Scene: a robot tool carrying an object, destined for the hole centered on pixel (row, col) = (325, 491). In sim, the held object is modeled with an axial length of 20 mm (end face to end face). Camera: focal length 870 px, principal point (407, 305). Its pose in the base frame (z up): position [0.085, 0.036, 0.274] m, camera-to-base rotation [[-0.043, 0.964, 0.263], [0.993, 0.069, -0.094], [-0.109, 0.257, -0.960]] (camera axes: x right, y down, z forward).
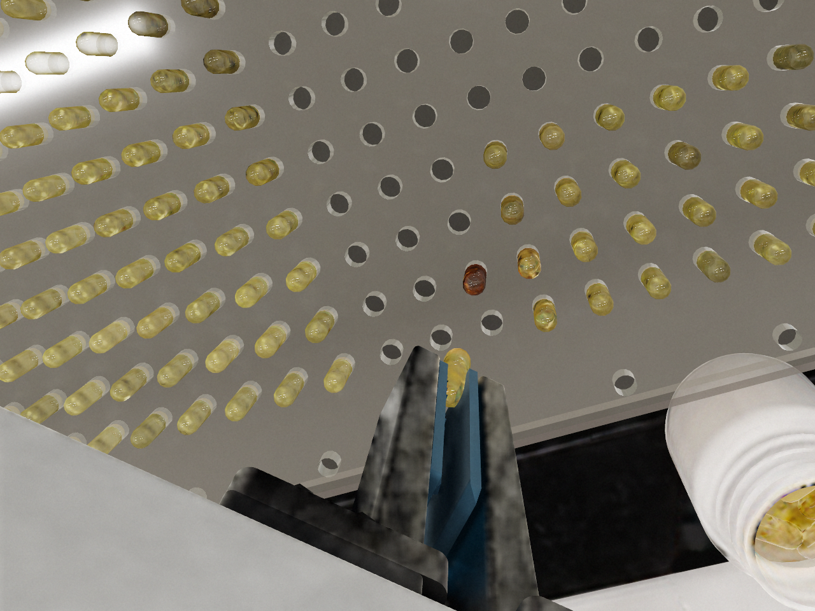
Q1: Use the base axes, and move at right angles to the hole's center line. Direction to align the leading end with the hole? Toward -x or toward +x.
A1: +x
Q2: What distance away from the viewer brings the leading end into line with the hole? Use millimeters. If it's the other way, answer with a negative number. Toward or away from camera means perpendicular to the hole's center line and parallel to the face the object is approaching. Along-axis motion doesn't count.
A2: 6.5
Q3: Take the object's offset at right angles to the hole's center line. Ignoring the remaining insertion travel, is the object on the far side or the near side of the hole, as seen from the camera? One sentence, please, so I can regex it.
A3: It is on the near side.
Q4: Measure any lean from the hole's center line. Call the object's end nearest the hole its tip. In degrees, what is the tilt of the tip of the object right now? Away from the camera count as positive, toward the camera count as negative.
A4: -12°
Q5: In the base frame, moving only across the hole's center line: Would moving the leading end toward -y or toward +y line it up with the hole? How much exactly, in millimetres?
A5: 7.3 mm +y
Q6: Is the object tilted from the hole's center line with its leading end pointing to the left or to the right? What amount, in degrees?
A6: 1° right
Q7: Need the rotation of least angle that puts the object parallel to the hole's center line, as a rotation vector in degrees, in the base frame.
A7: [-2, -12, 0]
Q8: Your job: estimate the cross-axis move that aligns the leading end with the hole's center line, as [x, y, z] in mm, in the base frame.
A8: [6.8, 7.3, 0.0]
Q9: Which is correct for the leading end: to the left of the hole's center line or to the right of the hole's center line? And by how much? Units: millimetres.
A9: 7.5 mm left
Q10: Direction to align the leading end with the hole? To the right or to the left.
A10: Right
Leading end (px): (458, 354)
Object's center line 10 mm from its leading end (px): (454, 377)
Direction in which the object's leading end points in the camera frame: [0.15, -0.45, 0.88]
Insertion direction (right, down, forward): [0.11, -0.26, 0.96]
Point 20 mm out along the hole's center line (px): (490, 346)
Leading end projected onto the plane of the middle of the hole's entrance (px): (467, 300)
